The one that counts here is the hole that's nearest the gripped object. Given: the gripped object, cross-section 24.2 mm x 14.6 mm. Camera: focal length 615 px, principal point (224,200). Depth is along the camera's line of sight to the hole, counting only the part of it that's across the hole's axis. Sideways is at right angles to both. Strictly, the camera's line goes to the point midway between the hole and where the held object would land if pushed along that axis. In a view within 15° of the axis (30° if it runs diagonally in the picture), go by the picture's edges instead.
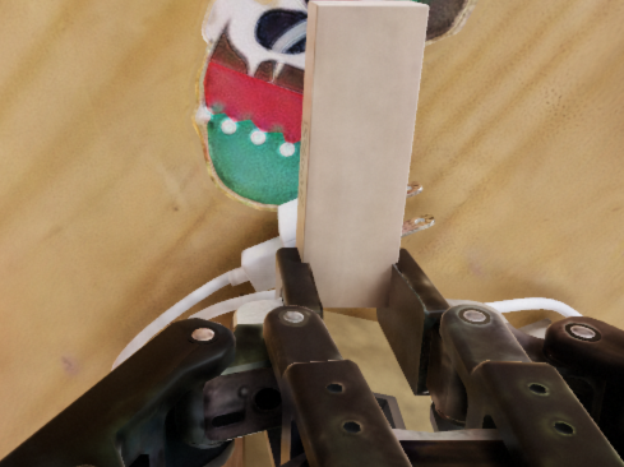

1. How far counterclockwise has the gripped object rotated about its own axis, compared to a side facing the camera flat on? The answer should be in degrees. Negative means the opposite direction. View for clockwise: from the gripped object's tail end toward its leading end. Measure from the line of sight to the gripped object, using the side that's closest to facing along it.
+13
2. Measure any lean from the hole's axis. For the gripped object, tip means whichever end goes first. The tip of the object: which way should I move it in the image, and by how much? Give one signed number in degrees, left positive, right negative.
14°
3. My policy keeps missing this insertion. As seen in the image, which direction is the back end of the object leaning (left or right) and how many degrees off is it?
Left, 14 degrees
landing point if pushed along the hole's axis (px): (301,395)
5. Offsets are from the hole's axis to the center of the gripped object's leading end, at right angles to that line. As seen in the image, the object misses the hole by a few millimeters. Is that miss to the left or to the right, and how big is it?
To the left, 14 mm
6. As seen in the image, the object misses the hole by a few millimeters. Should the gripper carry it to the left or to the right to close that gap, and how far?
To the right, 14 mm
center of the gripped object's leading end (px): (341,294)
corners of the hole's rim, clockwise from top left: (301,382), (387,399), (401,445), (307,427)
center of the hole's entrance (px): (349,412)
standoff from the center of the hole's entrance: 37 mm
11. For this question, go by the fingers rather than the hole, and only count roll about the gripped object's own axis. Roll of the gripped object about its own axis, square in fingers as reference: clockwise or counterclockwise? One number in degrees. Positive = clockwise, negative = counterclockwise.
0
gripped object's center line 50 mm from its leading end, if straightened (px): (408,121)
